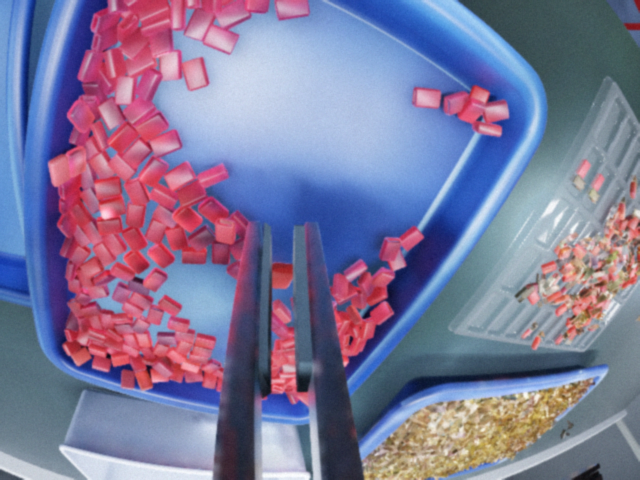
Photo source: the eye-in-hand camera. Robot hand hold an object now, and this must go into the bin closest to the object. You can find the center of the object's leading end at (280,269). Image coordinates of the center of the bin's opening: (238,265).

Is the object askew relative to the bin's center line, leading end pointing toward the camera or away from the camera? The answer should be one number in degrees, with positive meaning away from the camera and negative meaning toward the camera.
-25
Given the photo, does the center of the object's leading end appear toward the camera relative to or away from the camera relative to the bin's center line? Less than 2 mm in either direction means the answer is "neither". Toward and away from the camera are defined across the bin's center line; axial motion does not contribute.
toward
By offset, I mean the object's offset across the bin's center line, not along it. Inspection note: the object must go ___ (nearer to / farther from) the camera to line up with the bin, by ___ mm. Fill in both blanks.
Farther from, 8.6 mm
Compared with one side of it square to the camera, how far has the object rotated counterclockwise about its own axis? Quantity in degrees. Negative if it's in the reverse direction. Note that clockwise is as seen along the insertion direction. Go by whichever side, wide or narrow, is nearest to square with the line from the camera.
-13
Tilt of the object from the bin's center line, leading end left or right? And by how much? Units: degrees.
right, 3 degrees
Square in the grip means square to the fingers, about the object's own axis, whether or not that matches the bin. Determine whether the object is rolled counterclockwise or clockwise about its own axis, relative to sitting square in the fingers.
clockwise
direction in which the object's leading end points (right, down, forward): [-0.05, -0.83, 0.55]
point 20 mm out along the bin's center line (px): (235,300)
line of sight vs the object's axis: 61 degrees
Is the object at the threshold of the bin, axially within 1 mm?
no
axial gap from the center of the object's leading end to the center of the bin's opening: 14.2 mm
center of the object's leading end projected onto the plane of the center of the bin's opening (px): (278,246)
